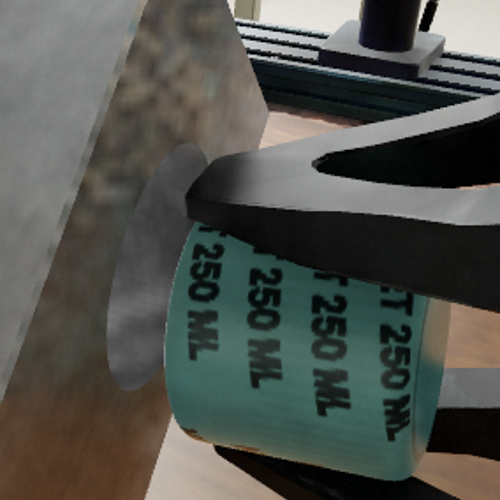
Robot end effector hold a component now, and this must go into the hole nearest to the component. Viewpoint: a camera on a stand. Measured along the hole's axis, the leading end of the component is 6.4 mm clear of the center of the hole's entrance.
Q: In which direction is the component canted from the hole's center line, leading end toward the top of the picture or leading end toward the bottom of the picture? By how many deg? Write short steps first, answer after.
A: Leading end at (209, 312)
20 mm back along its center line: (362, 339)
If it were straight, that would be at (360, 357)
The difference has a component of 17.9 px toward the top of the picture
At about 8.08 px/mm, that's 17.9 / 8.08 = 2.2 mm
Its back end leans asin(2.2 / 20) = 6° that way, so its leading end points toward the bottom of the picture
Answer: Down, 6°
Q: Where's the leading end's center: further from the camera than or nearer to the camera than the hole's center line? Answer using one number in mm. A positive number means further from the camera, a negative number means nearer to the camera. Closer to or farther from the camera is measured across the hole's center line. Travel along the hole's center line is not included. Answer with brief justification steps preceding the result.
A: Leading end at (209, 312), hole at (164, 268)
Gap along the axis ≈ 6.4 mm
Pushed straight in, it lands at (165, 300)
Its miss has a component of 9.4 px further from the camera
Scale that way ≈ 2.35 px/mm
Offset = 9.4 / 2.35 = 4.0 mm
Answer: 4.0
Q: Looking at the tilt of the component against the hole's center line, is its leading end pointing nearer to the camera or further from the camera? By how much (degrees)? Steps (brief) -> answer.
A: If it were straight, the component would be seen about 75° from end-on
It's seen about 70° from end-on
Its back end leans 75 - 70 = 5° nearer to the camera, so its leading end points further from the camera
Answer: Further, 5°
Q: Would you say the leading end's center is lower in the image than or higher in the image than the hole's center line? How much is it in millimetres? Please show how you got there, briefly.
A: Leading end at (209, 312), hole at (164, 268)
Gap along the axis ≈ 6.4 mm
Pushed straight in, it lands at (165, 300)
Its miss has a component of 30.5 px toward the bottom of the picture
Scale that way ≈ 7.38 px/mm
Offset = 30.5 / 7.38 = 4.1 mm
Answer: Lower, 4.1 mm
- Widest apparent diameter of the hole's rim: 257 px
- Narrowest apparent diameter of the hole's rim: 83 px
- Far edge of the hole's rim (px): (198, 279)
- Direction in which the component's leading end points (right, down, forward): [-0.86, -0.11, 0.50]
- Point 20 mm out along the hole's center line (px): (313, 309)
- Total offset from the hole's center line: 5.8 mm
